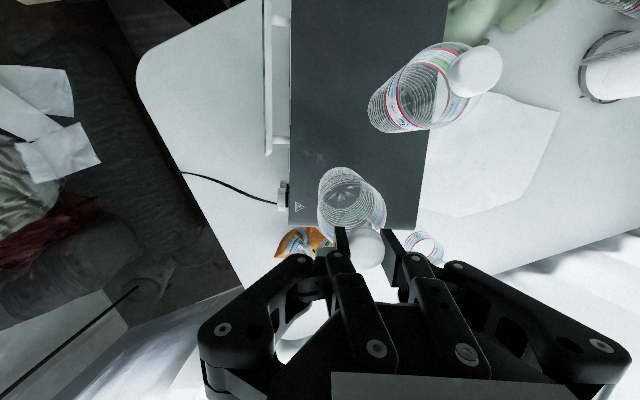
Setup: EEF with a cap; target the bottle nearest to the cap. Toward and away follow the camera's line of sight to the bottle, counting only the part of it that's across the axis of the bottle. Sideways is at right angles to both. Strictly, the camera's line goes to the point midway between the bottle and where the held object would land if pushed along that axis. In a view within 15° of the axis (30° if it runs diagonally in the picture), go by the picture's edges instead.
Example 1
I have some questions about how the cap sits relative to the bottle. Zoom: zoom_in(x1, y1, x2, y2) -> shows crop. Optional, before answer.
zoom_in(320, 190, 420, 290)
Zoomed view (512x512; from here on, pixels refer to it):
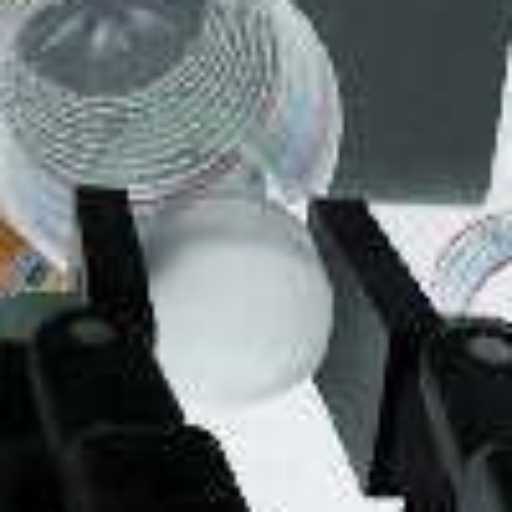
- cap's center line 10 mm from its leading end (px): (229, 324)
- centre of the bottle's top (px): (191, 199)
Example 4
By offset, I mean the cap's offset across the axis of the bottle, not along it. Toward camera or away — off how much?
3.5 mm away from the camera.
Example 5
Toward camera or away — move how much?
3.5 mm toward the camera.
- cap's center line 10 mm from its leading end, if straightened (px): (229, 312)
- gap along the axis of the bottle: 20.4 mm
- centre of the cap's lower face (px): (216, 278)
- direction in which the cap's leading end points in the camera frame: [0.01, -0.40, 0.92]
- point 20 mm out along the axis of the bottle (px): (212, 253)
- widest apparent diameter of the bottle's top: 190 px
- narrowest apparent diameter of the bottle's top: 173 px
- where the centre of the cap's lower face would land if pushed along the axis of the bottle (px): (194, 221)
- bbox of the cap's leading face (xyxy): [114, 189, 319, 362]
